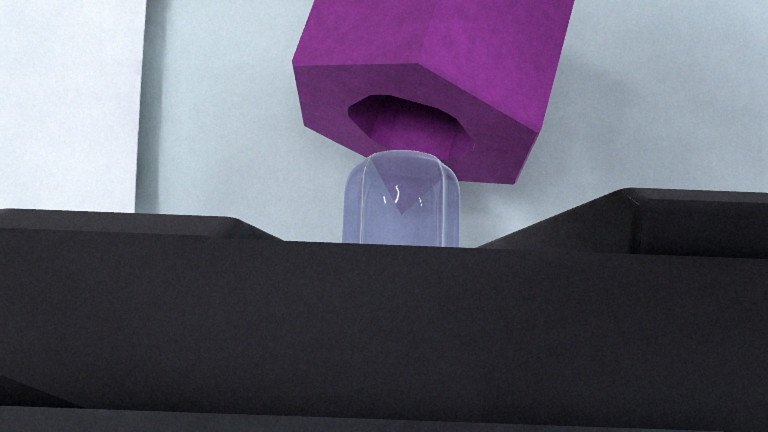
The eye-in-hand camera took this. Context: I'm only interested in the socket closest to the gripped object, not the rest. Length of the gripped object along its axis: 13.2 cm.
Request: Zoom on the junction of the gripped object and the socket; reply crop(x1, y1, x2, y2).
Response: crop(280, 20, 530, 270)
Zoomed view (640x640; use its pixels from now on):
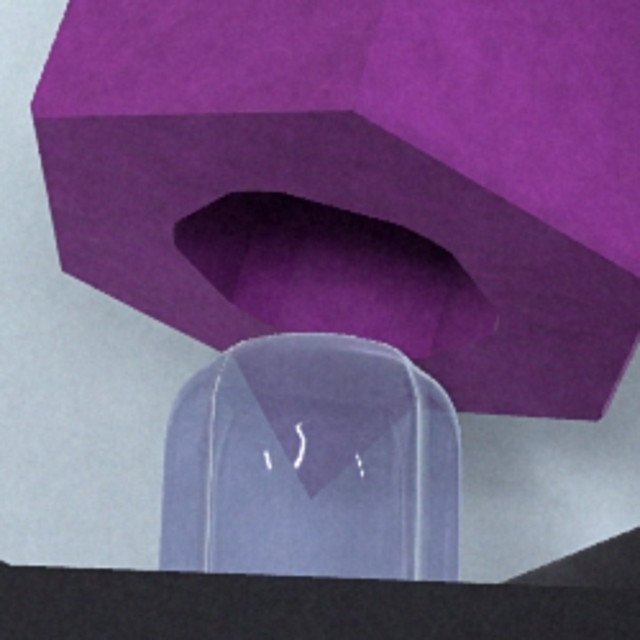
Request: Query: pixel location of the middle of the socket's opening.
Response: (334, 279)
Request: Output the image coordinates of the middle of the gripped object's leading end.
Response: (314, 360)
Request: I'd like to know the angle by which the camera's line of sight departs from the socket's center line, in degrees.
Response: 66 degrees
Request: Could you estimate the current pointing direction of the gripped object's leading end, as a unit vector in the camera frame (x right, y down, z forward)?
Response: [0.03, -0.94, 0.34]
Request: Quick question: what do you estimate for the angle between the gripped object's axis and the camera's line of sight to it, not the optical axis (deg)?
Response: 67 degrees
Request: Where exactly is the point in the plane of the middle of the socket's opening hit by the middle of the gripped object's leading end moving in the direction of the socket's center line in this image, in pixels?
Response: (327, 319)
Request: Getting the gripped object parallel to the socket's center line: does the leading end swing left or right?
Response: Right
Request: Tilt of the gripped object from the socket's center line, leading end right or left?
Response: Left
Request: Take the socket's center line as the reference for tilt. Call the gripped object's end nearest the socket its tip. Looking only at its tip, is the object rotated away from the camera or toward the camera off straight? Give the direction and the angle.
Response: Away from the camera, 3°
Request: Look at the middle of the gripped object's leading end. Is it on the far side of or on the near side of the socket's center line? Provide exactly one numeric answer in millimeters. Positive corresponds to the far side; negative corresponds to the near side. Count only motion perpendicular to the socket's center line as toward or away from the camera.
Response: +6.4
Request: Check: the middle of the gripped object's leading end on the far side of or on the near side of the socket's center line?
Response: Far side
